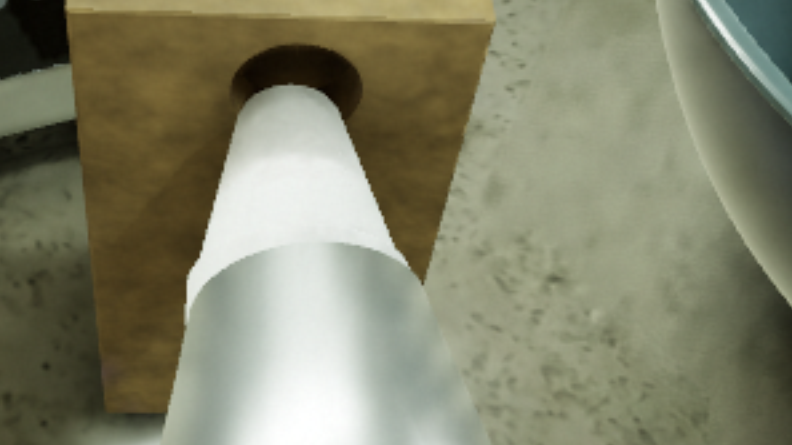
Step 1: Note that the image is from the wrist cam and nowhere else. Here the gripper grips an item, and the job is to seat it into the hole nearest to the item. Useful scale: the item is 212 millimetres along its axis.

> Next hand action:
Shift the item 2 mm to the right and 3 mm nearer to the camera. Then guide it straight in.
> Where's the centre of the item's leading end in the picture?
[288, 112]
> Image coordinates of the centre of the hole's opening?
[296, 92]
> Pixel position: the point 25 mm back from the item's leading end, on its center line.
[296, 221]
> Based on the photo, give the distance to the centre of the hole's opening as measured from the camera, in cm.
22.3 cm
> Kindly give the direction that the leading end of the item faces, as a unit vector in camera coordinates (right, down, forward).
[-0.07, -0.84, 0.54]
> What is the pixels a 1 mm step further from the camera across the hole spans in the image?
4.1
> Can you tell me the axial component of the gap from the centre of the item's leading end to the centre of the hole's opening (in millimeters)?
2
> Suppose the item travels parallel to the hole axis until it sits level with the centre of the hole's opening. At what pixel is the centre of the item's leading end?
[287, 103]
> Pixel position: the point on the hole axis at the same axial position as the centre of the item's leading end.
[297, 101]
